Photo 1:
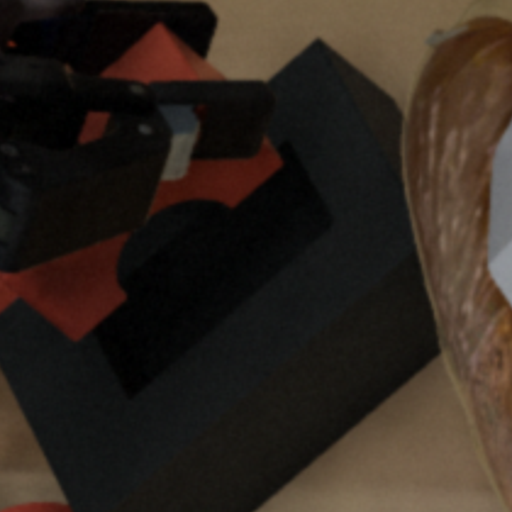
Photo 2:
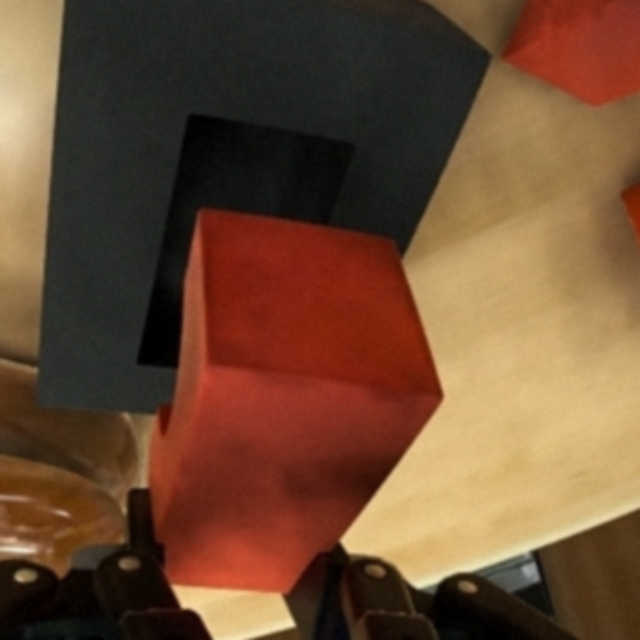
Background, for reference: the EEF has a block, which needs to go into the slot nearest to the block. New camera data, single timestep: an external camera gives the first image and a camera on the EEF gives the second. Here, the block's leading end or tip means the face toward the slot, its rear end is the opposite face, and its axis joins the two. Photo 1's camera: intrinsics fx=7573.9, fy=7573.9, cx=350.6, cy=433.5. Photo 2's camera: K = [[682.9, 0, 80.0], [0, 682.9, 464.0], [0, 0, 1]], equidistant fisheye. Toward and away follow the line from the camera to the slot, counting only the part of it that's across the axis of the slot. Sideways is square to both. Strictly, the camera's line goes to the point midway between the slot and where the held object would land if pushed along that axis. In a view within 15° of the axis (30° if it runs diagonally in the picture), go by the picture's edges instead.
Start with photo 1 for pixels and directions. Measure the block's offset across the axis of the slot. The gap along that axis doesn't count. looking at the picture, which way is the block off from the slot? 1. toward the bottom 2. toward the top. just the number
2

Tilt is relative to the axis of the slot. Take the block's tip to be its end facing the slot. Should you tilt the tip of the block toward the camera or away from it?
toward

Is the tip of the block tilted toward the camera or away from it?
away

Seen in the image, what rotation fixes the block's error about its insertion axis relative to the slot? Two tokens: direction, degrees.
clockwise 3

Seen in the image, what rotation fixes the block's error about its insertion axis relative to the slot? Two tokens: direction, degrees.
clockwise 3
